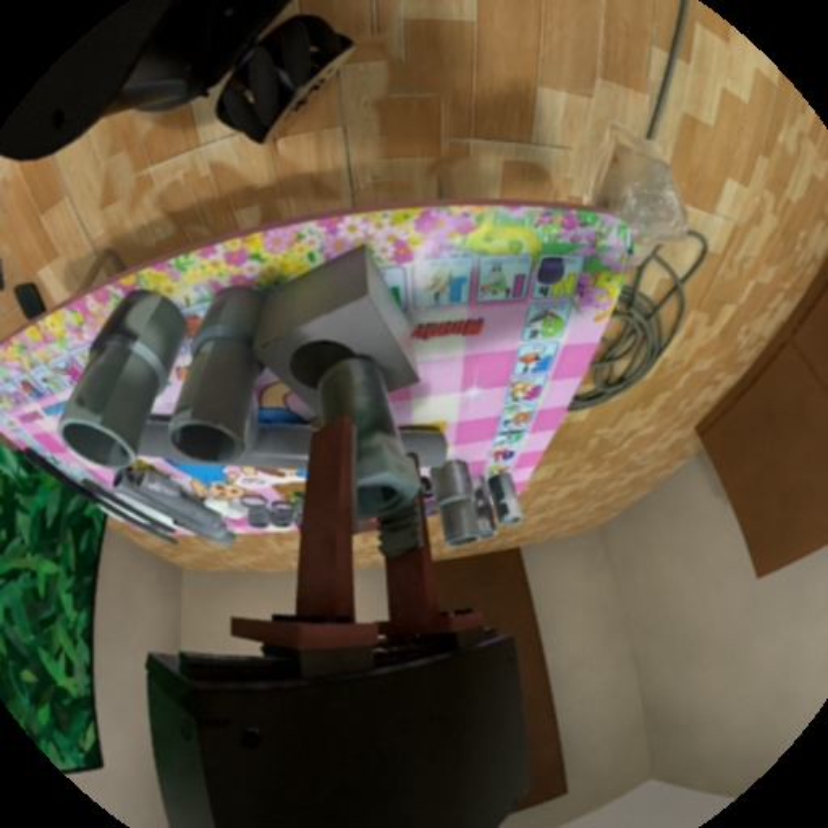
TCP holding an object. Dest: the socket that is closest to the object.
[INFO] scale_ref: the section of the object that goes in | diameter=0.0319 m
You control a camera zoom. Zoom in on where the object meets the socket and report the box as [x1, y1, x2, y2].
[200, 260, 460, 520]
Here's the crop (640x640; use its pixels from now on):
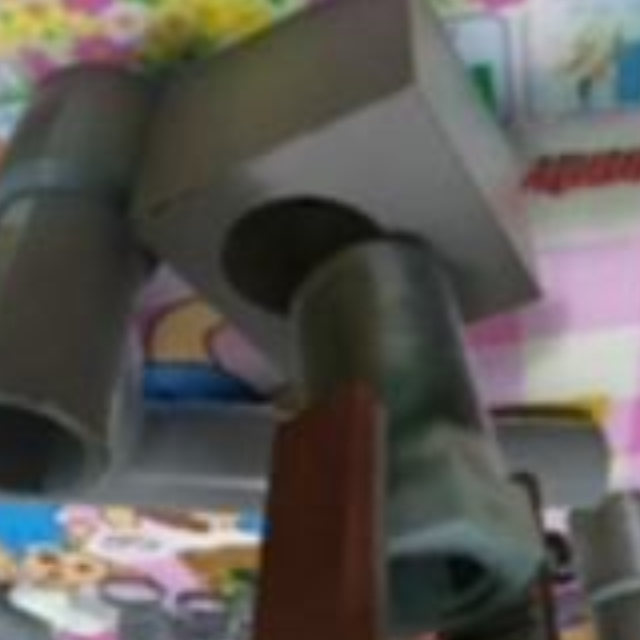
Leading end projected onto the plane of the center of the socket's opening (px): (370, 278)
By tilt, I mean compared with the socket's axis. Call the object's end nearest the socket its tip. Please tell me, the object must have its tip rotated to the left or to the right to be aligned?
To the right.
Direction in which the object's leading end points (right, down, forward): [-0.25, -0.73, 0.64]
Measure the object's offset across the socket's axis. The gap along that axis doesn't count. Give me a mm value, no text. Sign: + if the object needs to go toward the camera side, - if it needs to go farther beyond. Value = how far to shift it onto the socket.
5
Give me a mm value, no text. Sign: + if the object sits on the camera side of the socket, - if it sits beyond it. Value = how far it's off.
-5
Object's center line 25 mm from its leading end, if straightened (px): (375, 408)
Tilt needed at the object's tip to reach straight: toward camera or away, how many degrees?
Toward, 6.3°
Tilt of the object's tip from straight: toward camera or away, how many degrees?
Away, 6.3°
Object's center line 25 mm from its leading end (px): (389, 398)
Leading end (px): (371, 304)
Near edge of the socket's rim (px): (305, 196)
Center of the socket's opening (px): (306, 261)
